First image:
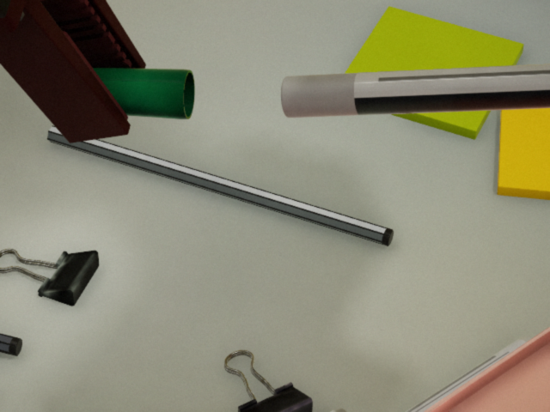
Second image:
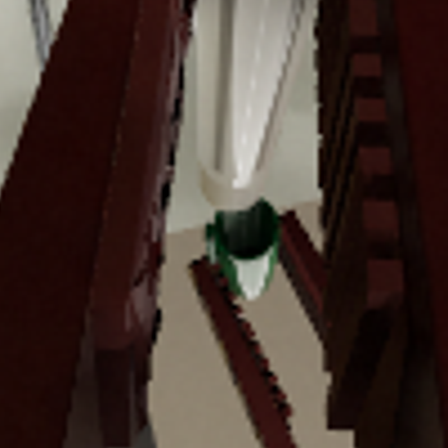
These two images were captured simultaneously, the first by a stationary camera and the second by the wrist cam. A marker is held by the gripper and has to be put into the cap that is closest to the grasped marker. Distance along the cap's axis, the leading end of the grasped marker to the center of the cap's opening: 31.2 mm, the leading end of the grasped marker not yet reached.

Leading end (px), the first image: (285, 97)
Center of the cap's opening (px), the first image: (189, 94)
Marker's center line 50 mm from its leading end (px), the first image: (440, 90)
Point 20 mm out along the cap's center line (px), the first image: (250, 97)
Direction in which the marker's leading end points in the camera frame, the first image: [-0.96, 0.02, 0.28]
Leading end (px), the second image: (232, 180)
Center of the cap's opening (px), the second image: (246, 226)
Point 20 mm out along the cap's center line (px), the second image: (244, 199)
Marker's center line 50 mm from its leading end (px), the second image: (241, 106)
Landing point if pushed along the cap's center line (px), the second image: (236, 225)
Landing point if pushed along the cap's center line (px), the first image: (190, 93)

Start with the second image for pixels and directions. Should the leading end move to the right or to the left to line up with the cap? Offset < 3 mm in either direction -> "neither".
neither

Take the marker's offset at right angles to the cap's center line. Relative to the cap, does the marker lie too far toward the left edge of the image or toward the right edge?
It lies too far toward the left edge.

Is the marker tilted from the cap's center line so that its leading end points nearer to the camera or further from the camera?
Further

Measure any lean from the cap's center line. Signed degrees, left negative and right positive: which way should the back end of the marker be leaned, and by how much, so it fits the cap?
-3°
